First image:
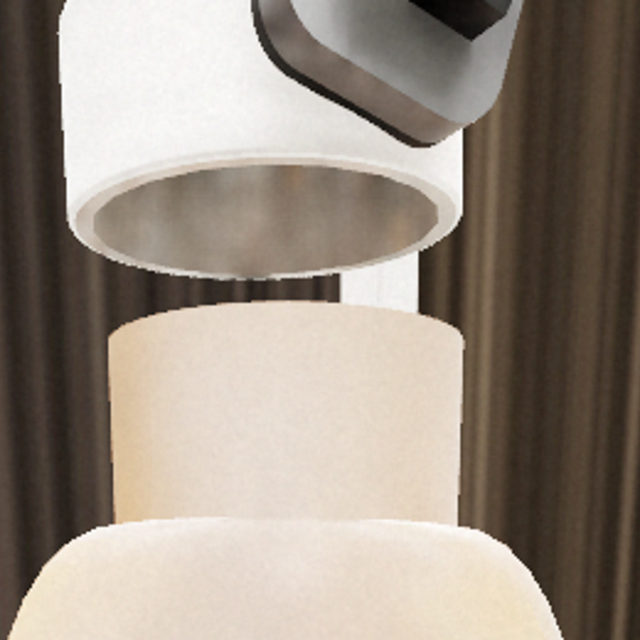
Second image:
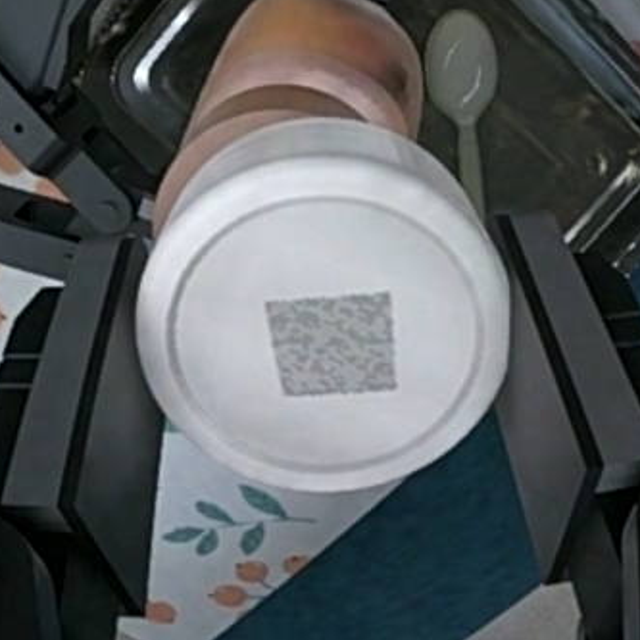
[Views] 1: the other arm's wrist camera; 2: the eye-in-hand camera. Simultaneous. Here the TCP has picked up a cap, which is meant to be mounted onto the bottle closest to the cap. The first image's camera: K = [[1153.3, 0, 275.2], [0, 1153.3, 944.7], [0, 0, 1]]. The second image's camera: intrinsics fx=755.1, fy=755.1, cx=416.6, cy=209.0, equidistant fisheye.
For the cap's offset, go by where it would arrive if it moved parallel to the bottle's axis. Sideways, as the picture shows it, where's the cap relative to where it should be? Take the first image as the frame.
Too far left
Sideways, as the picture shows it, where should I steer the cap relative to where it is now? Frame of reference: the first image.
Further right
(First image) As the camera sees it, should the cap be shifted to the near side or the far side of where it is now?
the near side
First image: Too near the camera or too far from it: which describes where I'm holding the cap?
Too far from it.
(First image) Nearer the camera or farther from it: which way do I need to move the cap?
Nearer the camera.
